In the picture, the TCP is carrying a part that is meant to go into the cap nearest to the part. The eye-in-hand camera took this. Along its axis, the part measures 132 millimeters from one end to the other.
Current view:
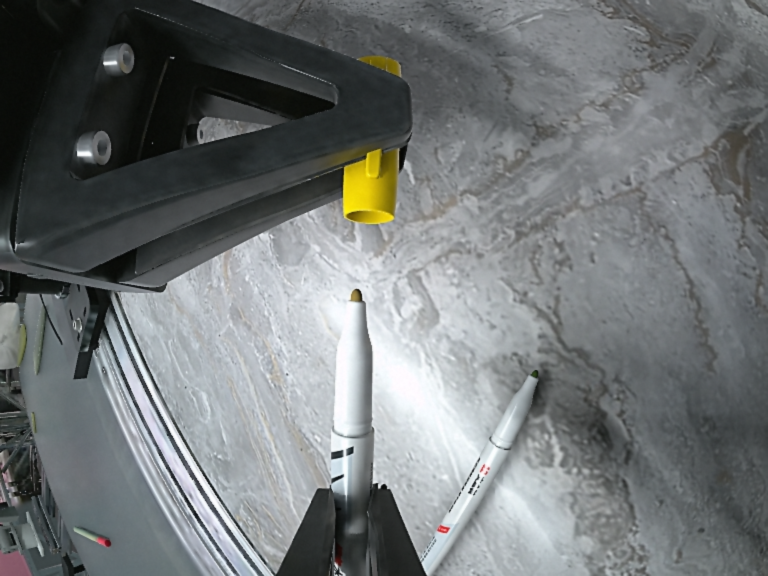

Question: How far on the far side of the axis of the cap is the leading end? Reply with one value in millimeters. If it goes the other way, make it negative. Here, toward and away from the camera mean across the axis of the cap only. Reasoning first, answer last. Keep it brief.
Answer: Leading end at [356, 288], cap at [369, 217]
Gap along the axis ≈ 15.0 mm
Pushed straight in, it lands at [359, 220]
Its miss has a component of 4.0 px away from the camera
Scale that way ≈ 1.24 px/mm
Offset = 4.0 / 1.24 = 3.2 mm
Answer: 3.2
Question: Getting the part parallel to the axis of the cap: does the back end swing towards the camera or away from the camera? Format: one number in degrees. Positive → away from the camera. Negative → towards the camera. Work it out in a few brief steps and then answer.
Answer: If it were straight, the part would be seen about 84° from end-on
It's seen about 94° from end-on
Its back end leans 94 - 84 = 10° away from the camera, so its leading end points towards the camera
Answer: -10
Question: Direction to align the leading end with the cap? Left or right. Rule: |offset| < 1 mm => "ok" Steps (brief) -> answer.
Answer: Leading end at [356, 288], cap at [369, 217]
Gap along the axis ≈ 15.0 mm
Pushed straight in, it lands at [359, 220]
Its miss has a component of 9.0 px left
Scale that way ≈ 4.61 px/mm
Offset = 9.0 / 4.61 = 2.0 mm
Answer: Right
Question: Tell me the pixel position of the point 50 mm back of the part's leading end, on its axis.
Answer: [351, 492]
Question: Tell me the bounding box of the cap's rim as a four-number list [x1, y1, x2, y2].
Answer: [346, 210, 391, 223]
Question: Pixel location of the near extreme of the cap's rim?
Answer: [369, 210]
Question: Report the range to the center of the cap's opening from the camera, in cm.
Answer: 8.5 cm
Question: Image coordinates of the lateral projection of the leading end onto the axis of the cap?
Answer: [366, 287]
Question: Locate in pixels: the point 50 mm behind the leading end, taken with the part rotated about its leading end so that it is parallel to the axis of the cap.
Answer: [350, 508]
